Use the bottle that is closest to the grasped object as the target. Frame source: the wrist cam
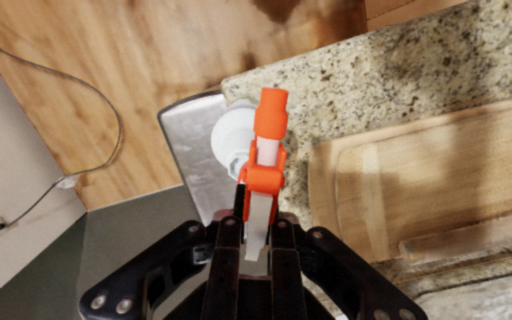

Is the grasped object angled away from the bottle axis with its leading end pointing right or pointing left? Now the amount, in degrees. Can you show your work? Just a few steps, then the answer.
Leading end at (258, 175)
50 mm back along its center line: (257, 206)
If it were straight, that would be at (259, 206)
The difference has a component of 2.8 px left
At about 1.5 px/mm, that's 2.8 / 1.5 = 1.9 mm
Its back end leans asin(1.9 / 50) = 2° that way, so its leading end points right
=> right, 2 degrees
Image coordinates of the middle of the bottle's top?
(241, 168)
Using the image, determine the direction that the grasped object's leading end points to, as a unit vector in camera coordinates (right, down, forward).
[0.02, -0.36, 0.93]
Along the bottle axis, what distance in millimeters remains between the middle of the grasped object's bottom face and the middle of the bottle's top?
21.7 mm
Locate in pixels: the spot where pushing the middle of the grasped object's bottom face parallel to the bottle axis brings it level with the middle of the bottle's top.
(257, 166)
